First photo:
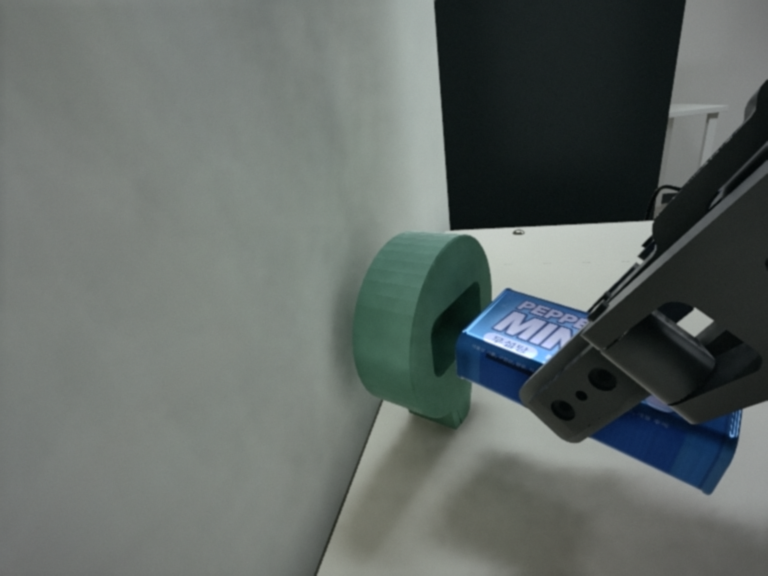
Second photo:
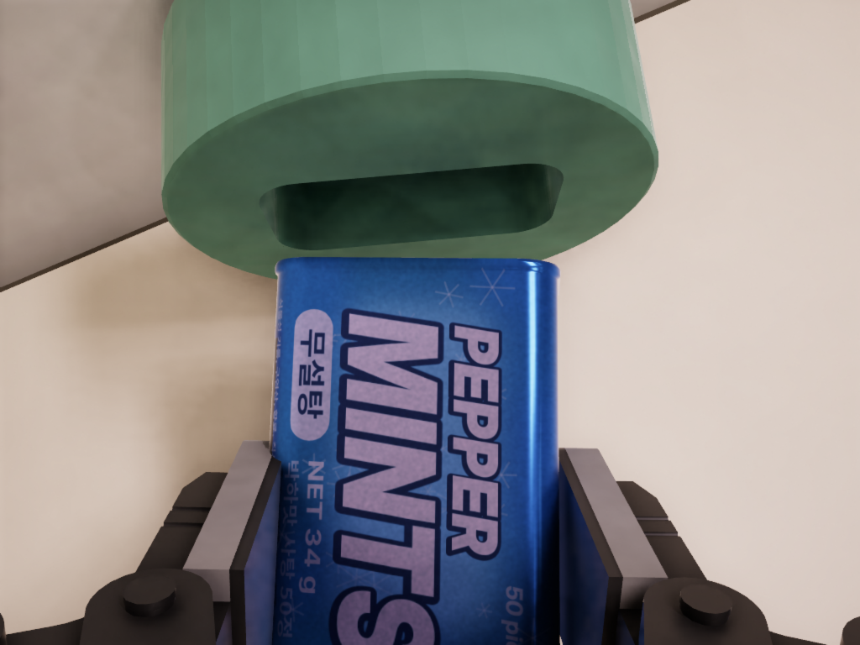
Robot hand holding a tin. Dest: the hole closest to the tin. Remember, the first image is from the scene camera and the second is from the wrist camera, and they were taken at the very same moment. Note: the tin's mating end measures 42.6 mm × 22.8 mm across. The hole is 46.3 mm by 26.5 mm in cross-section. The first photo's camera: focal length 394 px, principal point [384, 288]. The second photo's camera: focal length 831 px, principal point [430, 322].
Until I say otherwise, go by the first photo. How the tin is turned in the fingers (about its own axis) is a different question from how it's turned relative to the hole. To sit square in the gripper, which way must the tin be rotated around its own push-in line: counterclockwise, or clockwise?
It must be rotated clockwise, by 9 degrees.
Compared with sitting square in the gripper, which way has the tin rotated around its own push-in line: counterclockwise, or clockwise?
It has rotated counterclockwise, by 9 degrees.
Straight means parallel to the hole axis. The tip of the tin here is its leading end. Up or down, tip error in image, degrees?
Up 9°
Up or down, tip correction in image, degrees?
Down 9°
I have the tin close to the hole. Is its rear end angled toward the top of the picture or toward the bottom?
Bottom
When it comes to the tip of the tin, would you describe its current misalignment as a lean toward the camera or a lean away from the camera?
Away
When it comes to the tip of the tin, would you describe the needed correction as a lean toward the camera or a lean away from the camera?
Toward
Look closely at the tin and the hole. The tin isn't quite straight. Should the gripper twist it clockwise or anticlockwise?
clockwise
